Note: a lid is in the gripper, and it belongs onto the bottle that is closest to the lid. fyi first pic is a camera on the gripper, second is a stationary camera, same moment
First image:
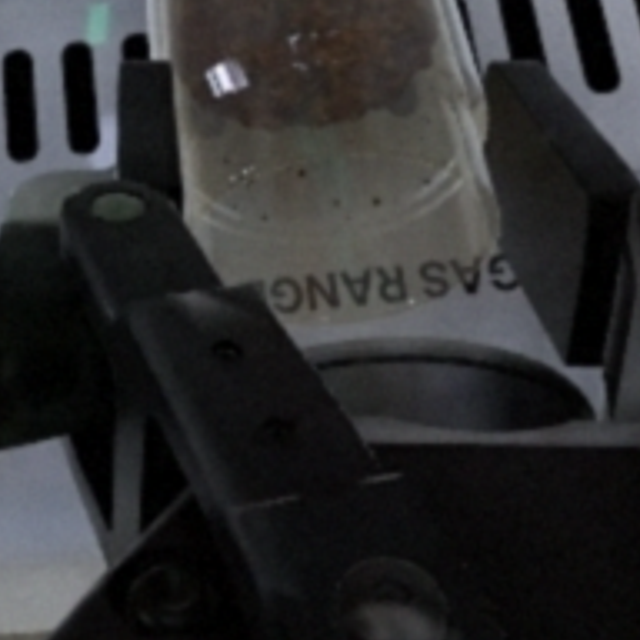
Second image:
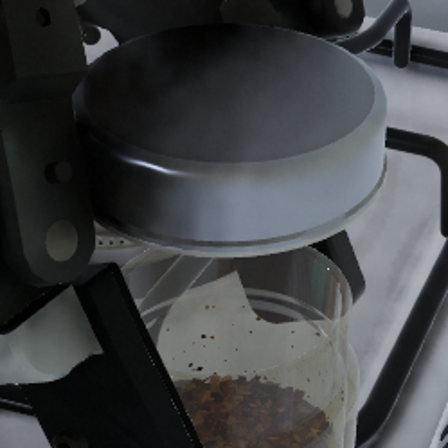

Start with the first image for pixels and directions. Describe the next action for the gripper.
It's lined up and straight, so guide it straight on.
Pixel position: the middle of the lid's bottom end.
[373, 442]
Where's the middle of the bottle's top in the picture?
[338, 245]
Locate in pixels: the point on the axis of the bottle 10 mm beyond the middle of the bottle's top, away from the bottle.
[351, 318]
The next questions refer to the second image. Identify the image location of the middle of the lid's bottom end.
[233, 167]
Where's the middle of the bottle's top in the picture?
[229, 298]
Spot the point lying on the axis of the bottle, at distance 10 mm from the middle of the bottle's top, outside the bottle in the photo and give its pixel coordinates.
[230, 247]
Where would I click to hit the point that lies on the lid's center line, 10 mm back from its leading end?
[233, 110]
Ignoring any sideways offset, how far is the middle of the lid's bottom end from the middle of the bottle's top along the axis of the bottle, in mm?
24.8 mm
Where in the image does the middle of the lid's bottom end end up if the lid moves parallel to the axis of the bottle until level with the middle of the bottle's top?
[230, 298]
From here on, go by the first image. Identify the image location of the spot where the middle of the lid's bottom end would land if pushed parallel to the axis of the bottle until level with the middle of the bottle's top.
[338, 245]
